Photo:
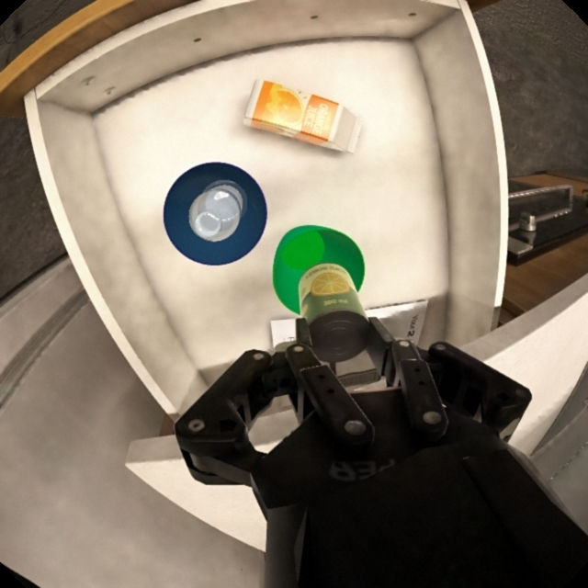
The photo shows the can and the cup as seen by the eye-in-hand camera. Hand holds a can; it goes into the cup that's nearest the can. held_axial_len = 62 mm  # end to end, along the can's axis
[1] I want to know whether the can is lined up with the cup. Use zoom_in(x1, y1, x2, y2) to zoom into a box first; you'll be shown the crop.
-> zoom_in(240, 160, 420, 340)
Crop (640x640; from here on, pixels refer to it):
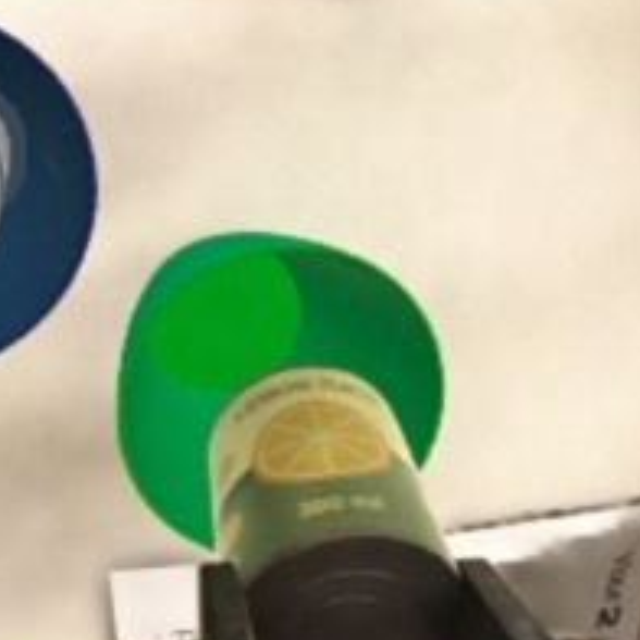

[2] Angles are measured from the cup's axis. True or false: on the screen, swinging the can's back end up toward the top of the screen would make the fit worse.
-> False

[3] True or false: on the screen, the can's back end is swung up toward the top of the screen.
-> False

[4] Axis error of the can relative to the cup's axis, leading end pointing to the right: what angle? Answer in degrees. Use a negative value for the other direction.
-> 7

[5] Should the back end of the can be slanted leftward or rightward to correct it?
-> It should be slanted rightward.

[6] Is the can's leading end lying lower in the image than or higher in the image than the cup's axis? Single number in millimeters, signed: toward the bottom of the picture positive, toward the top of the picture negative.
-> 5

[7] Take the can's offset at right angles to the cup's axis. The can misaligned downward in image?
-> Yes

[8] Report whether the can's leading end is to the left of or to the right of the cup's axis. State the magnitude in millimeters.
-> right, 2 mm

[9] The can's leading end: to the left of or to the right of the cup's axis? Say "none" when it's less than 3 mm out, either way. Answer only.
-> none

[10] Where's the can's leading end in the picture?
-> (303, 448)

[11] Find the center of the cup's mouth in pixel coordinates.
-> (287, 412)

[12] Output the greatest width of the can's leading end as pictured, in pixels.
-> 188 px

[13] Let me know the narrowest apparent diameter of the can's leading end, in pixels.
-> 160 px

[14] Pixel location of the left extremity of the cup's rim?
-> (122, 421)

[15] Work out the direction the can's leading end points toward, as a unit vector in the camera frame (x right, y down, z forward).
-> [-0.03, -0.54, 0.84]

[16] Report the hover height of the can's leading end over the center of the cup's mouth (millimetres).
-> 9 mm

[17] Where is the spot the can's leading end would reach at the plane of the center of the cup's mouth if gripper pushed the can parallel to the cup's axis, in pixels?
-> (293, 432)
